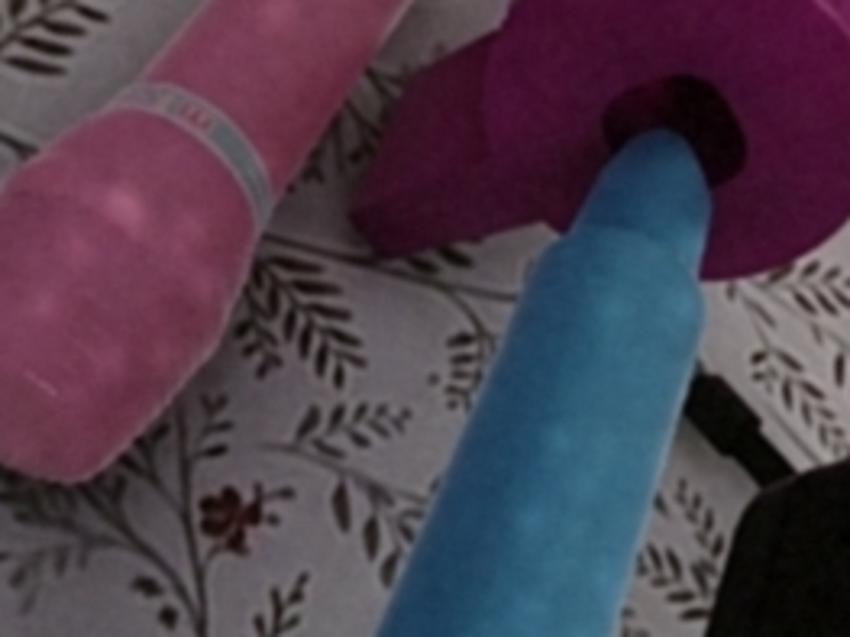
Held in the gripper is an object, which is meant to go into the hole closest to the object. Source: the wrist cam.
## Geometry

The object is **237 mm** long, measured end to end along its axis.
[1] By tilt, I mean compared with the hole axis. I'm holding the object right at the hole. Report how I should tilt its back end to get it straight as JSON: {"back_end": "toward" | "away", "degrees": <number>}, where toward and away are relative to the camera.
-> {"back_end": "away", "degrees": 4}
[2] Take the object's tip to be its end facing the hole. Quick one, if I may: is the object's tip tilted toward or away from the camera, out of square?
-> Away
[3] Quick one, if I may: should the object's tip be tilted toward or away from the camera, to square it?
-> Toward
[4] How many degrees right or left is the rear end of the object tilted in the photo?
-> 2° left.
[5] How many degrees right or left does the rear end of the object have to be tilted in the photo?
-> 2° right.
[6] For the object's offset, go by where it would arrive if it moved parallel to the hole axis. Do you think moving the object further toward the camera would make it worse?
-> No
